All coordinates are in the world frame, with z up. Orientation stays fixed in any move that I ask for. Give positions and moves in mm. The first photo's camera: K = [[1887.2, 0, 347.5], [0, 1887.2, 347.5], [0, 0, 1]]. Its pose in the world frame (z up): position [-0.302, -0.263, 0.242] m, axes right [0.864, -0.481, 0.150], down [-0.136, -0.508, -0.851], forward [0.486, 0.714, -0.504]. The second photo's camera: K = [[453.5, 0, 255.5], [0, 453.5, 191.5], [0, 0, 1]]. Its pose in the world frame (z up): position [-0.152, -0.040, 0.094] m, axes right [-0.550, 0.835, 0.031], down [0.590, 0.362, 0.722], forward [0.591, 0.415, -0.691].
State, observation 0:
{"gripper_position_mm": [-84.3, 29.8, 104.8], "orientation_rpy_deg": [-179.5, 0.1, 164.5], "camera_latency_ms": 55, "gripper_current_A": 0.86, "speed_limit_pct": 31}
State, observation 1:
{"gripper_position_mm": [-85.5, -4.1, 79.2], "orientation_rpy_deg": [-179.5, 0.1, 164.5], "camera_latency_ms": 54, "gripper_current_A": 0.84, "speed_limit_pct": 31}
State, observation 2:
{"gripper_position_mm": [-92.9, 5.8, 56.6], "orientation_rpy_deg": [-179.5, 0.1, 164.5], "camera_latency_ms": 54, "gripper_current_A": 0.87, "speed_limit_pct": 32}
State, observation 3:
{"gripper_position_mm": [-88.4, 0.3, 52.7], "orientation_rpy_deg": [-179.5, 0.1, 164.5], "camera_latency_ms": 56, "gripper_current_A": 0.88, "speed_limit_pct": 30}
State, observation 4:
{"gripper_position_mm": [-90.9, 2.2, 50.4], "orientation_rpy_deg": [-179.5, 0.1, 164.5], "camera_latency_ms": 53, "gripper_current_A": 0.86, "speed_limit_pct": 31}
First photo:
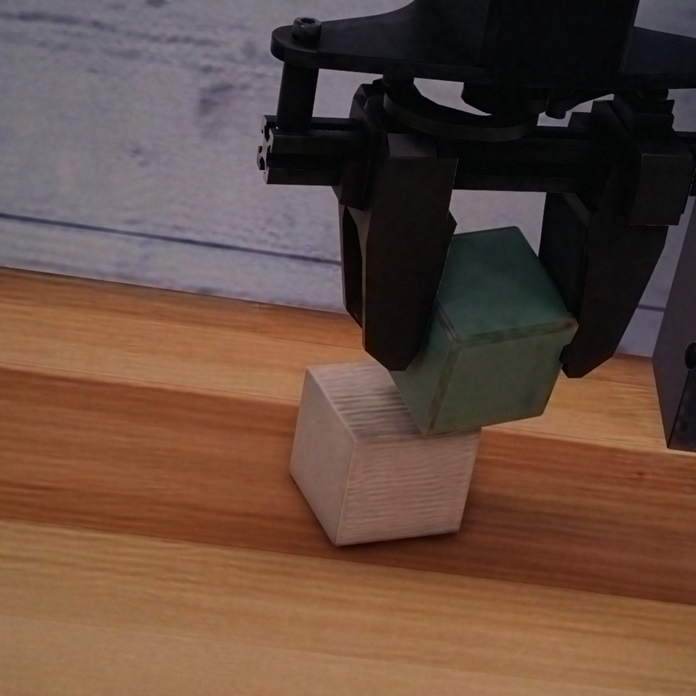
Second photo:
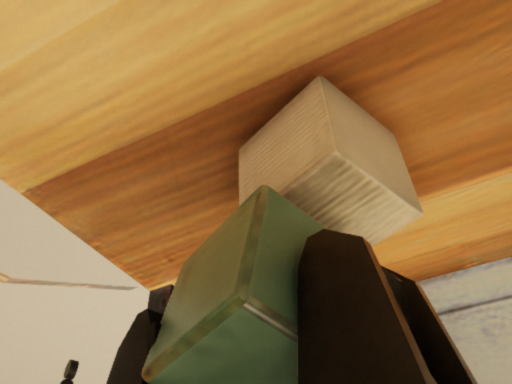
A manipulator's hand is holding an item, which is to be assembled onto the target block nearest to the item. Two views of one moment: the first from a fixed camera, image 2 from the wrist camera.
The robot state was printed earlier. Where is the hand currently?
[-90.9, 2.2, 50.4]

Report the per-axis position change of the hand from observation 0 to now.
[-6.6, -27.6, -54.4]

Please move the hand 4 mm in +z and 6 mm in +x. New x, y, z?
[-84.9, 2.2, 54.4]

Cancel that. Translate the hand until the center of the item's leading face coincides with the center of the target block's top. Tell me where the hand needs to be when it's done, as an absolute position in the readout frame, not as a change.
[-98.3, 12.5, 41.0]
